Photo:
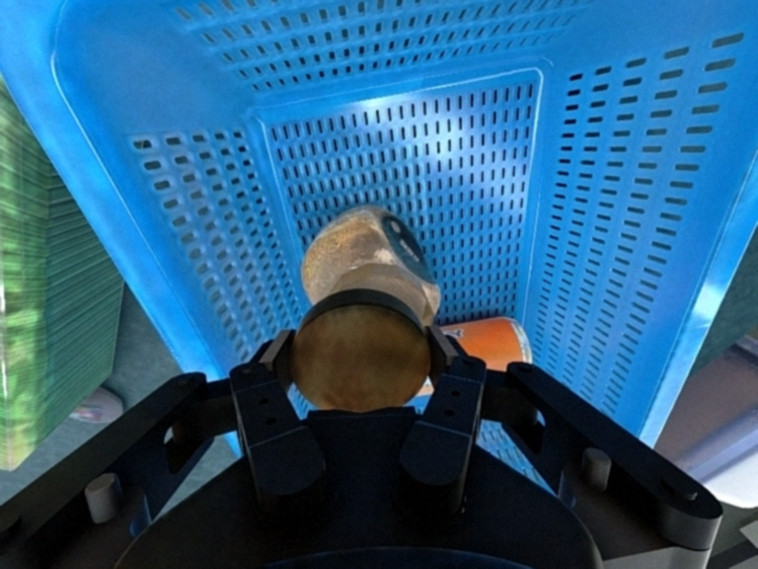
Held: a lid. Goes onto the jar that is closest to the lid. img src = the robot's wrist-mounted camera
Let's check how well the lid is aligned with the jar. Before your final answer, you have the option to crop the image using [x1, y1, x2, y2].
[230, 220, 460, 450]
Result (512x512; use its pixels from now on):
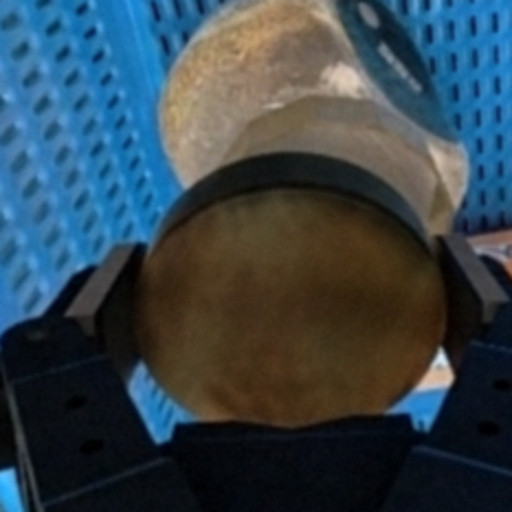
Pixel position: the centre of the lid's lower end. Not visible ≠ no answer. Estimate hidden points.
(291, 278)
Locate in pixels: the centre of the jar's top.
(331, 230)
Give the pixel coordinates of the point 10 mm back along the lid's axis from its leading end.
(292, 305)
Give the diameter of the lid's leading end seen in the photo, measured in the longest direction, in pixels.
284
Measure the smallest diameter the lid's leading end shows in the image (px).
238
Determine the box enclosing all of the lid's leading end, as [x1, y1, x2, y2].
[148, 148, 431, 388]
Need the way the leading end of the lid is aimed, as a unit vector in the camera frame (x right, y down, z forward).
[-0.06, -0.39, 0.92]
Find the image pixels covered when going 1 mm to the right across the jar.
4.2
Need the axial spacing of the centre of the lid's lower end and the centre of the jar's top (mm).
7.6
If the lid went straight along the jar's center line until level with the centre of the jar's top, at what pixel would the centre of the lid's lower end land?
(291, 258)
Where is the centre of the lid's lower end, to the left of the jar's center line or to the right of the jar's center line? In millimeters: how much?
10.2 mm left
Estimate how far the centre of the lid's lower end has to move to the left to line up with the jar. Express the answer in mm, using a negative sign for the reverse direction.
-10.2
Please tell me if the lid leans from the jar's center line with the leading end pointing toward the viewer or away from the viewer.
away
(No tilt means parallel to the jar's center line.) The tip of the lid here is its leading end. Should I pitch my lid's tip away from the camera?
No.
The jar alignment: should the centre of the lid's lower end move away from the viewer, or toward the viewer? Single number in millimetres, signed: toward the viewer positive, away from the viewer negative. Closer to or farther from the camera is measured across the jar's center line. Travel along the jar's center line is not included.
7.1
